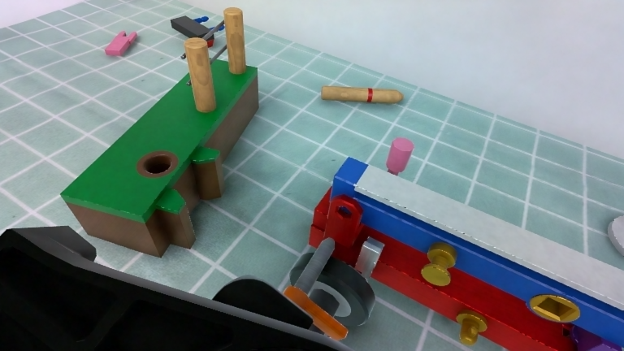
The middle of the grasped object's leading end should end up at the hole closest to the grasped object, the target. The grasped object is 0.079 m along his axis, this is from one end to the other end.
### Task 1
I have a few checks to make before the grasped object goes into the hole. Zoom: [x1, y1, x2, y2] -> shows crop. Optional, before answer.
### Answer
[270, 180, 390, 300]
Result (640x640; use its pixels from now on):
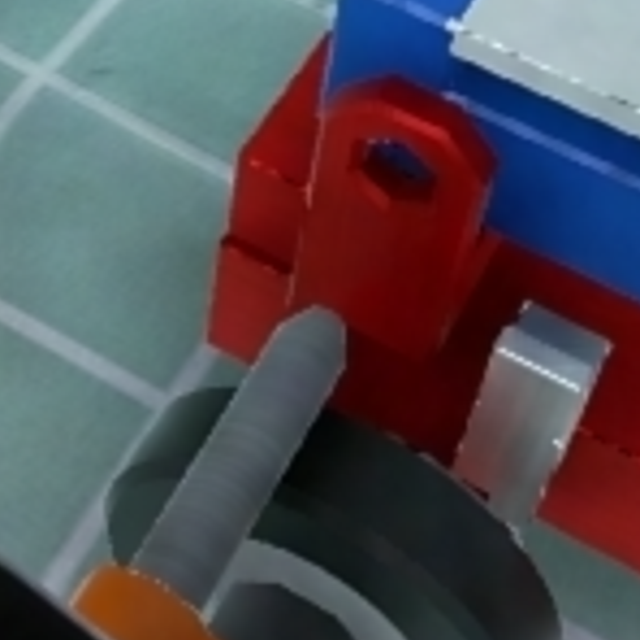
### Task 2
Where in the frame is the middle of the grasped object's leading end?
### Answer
(326,320)
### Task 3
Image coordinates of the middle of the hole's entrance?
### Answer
(393,177)
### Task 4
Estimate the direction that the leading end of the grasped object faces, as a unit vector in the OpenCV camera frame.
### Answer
[0.47, -0.59, 0.66]
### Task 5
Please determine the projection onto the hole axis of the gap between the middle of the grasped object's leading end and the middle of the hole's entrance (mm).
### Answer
13.1 mm
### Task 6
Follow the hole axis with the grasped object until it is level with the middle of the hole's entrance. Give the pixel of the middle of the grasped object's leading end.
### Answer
(380,234)
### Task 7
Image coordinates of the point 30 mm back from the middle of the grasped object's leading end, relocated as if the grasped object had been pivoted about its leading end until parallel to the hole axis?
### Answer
(185,549)
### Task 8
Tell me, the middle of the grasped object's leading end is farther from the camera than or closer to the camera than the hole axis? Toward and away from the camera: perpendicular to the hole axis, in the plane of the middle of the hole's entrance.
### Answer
Farther
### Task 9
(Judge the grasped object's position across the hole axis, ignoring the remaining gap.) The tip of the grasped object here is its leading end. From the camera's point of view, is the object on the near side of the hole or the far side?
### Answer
The far side.
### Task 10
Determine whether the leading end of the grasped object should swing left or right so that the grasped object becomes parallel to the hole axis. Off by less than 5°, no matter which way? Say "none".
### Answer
none
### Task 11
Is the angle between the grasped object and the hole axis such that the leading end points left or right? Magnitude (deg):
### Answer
Left, 0.6°
